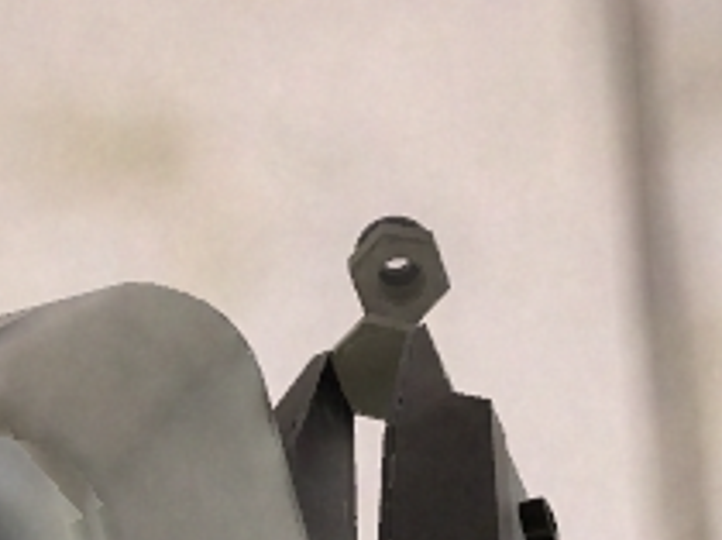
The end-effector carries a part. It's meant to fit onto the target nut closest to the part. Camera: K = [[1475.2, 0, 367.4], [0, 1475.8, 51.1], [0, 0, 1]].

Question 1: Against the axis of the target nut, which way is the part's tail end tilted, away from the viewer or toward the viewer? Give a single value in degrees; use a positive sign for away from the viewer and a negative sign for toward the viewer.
-3
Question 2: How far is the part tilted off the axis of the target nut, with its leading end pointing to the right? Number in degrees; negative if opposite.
7
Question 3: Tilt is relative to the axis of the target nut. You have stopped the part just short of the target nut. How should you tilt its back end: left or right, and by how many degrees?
Right, 7°
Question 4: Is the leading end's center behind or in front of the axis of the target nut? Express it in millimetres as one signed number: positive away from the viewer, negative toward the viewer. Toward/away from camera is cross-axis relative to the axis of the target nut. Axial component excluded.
-0.7
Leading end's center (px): x=385, y=361
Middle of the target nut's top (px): x=400, y=280
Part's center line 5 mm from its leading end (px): x=381, y=376
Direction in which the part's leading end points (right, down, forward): [0.10, -0.18, 0.98]
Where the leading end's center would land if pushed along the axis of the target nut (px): x=377, y=279
